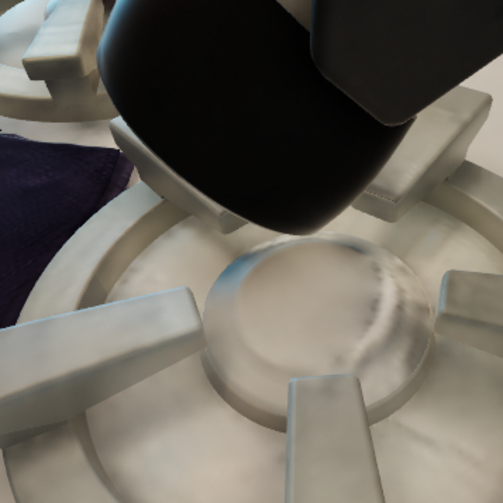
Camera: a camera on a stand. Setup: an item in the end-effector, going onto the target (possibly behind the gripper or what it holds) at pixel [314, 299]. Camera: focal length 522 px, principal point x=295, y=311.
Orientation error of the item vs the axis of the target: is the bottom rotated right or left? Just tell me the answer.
Left
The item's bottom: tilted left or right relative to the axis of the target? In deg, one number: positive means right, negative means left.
-42
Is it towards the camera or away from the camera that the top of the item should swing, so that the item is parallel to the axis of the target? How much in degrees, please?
Towards, 9°
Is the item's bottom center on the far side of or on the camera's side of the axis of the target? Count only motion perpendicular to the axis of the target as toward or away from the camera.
Camera's side
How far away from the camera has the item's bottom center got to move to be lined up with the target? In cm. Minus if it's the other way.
0.7
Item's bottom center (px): x=216, y=145
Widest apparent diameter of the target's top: 173 px
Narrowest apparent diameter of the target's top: 137 px
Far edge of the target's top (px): x=305, y=237
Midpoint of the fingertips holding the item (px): x=318, y=16
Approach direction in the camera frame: [0.04, 0.59, 0.80]
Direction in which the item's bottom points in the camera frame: [-0.62, 0.59, 0.51]
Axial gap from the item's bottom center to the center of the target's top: 4.3 cm
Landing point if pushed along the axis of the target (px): x=253, y=334
